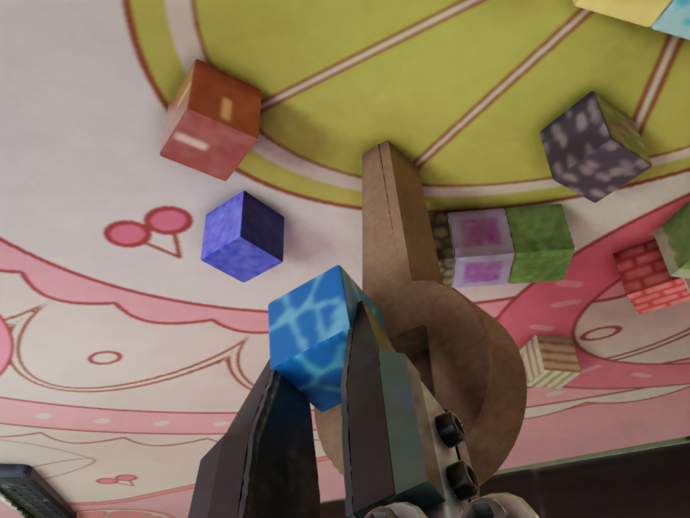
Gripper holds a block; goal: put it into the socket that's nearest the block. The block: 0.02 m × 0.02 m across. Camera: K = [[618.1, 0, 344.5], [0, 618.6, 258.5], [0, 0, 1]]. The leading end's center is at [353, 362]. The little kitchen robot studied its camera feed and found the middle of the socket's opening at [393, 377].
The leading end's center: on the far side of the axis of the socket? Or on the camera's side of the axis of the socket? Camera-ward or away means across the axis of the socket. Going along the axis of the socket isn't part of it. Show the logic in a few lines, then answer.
Leading end at [353, 362], socket at [393, 377]
Gap along the axis ≈ 11.3 mm
Pushed straight in, it lands at [382, 376]
Its miss has a component of 10.4 px away from the camera
Scale that way ≈ 3.15 px/mm
Offset = 10.4 / 3.15 = 3.3 mm
Answer: Far side
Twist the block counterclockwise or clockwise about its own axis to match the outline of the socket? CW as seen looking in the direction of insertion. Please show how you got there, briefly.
Across its leading end, its midline runs from [317, 380] to [390, 343]
Matched to the socket, that would run from [317, 372] to [391, 351]
So it's rolled about 13° counterclockwise
Answer: Clockwise
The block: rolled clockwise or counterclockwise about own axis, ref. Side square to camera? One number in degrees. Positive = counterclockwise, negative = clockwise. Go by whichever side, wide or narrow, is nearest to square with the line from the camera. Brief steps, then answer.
Across its leading end, its midline runs from [317, 380] to [390, 343]
Square to the camera, that would run from [323, 393] to [383, 331]
So it's rolled about 26° clockwise
Answer: -26
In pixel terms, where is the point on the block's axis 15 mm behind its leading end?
[318, 326]
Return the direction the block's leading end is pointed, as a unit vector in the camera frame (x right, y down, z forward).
[0.53, 0.61, 0.59]
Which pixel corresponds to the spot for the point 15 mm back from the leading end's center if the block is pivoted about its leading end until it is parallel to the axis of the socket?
[310, 340]
